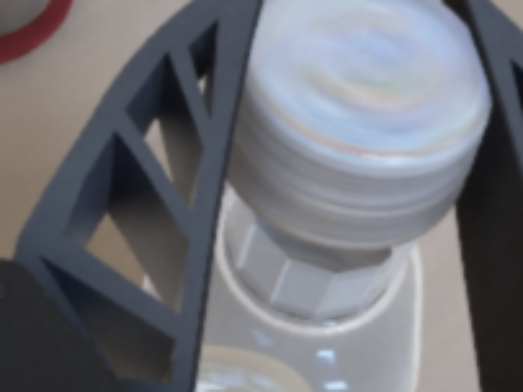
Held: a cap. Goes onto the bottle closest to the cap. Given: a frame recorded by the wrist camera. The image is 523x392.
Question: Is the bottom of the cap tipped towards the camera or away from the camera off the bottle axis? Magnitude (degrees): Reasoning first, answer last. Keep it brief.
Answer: If it were straight, the cap would be seen about 35° from end-on
It's seen about 40° from end-on
Its back end leans 40 - 35 = 5° away from the camera, so its bottom points towards the camera
So: Towards, 5 degrees
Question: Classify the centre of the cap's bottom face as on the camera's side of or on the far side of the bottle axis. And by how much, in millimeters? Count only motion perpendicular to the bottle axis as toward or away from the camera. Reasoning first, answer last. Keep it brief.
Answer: Bottom at [340, 141], bottle at [334, 190]
Gap along the axis ≈ 24.4 mm
Pushed straight on, it lands at [310, 214]
Its miss has a component of 32.2 px towards the camera
Scale that way ≈ 4.83 px/mm
Offset = 32.2 / 4.83 = 6.7 mm
So: Camera's side, 6.7 mm
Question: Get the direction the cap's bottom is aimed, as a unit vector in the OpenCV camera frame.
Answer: [-0.25, 0.71, 0.65]
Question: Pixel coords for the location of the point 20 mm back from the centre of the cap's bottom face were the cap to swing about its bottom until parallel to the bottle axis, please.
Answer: [371, 68]
